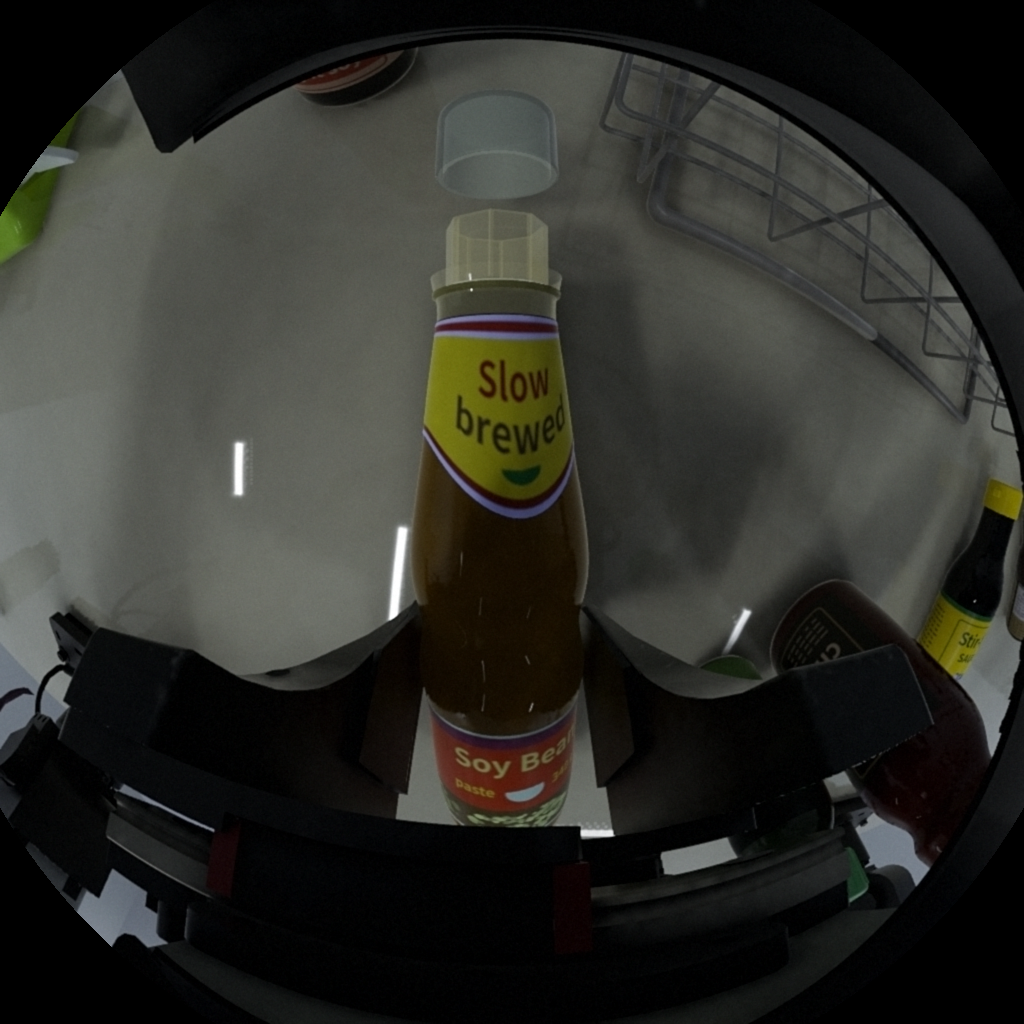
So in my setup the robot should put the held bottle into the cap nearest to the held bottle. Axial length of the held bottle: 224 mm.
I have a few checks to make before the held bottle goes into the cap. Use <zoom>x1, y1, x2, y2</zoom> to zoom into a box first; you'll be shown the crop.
<zoom>140, 20, 650, 530</zoom>
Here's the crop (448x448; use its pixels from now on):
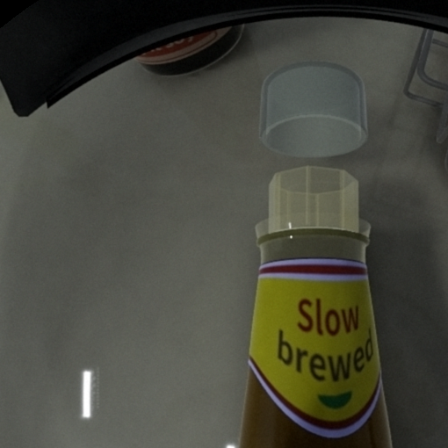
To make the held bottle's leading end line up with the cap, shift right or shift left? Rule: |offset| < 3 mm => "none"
none
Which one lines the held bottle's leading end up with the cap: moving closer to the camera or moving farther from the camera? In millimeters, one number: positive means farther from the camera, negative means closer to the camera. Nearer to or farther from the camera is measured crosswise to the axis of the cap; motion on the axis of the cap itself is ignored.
-3
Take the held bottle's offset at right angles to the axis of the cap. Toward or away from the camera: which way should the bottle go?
Toward the camera
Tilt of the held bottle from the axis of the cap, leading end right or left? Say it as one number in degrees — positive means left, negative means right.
-1
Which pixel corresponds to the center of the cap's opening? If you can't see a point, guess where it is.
[313, 138]
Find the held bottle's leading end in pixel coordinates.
[313, 181]
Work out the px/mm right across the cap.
3.4
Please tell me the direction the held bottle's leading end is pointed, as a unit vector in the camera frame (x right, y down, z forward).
[0.00, -0.94, -0.33]
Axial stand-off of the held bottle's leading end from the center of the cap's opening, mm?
14 mm
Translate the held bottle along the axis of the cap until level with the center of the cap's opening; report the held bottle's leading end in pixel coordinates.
[312, 142]
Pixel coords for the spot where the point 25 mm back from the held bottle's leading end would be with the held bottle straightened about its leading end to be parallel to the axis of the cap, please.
[314, 259]
